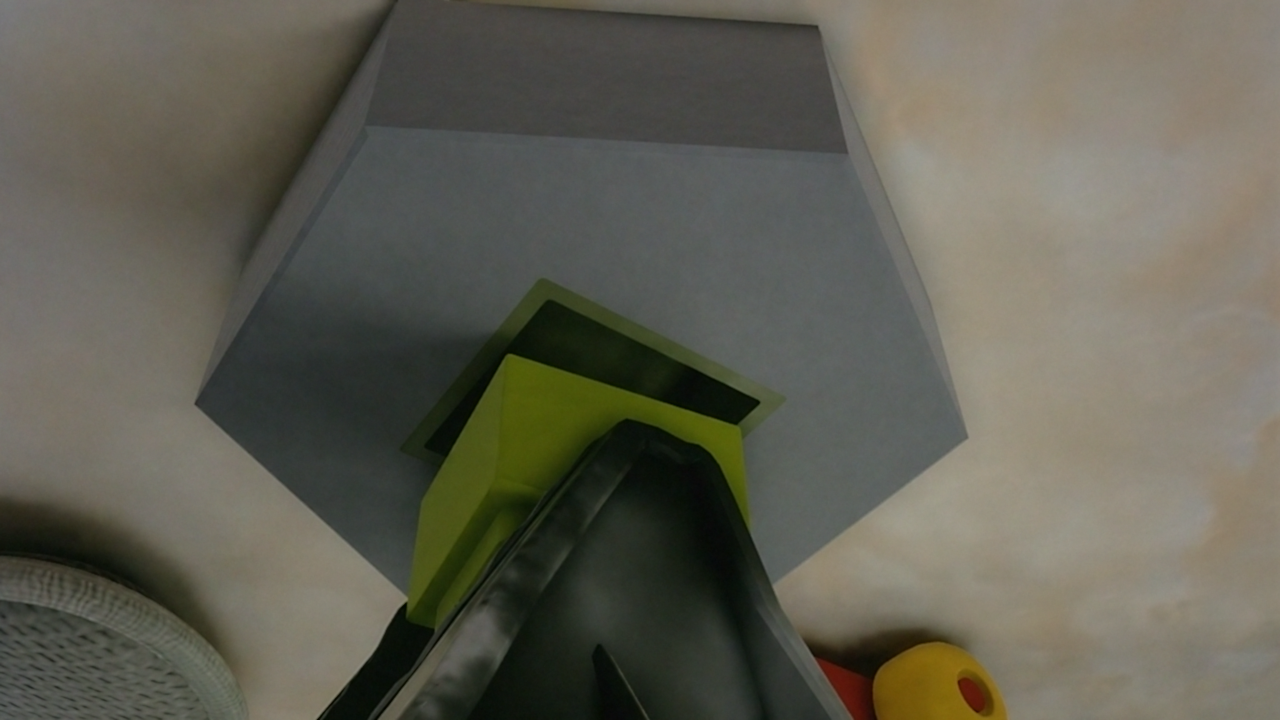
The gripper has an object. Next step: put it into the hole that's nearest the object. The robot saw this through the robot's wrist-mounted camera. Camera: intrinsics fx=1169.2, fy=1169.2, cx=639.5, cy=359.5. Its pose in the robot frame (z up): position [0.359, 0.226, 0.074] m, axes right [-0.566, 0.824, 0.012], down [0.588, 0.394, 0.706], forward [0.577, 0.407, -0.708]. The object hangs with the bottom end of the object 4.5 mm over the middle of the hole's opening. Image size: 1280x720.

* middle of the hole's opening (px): (589, 425)
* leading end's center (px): (576, 464)
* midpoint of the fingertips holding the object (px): (513, 502)
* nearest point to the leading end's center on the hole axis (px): (588, 450)
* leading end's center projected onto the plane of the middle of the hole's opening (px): (576, 438)

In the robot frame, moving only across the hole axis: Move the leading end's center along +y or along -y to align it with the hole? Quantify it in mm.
0.1 mm -y

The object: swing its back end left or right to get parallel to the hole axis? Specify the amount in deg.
0 degrees

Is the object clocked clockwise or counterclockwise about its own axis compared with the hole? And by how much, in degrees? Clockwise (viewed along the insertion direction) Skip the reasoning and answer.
8 degrees counterclockwise

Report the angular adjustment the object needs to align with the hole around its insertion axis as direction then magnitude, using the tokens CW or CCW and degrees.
CW 8

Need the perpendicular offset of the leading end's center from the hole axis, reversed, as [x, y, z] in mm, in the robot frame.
[-3.2, -0.1, 0.0]

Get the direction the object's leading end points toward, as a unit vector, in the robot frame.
[-0.01, -0.01, -1.00]

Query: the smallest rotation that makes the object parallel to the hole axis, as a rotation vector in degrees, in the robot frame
[1, 0, 0]

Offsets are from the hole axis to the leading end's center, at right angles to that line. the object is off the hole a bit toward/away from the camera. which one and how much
away, 2.8 mm

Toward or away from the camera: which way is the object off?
Away from the camera

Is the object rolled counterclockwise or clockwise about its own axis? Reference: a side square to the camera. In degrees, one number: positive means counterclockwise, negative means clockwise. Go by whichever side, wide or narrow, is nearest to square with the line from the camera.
-23

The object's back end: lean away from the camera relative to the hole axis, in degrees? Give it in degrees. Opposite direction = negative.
1

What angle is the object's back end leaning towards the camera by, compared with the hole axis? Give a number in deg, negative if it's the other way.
-1

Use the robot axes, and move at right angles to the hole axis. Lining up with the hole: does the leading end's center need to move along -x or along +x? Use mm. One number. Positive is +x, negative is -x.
-3.2
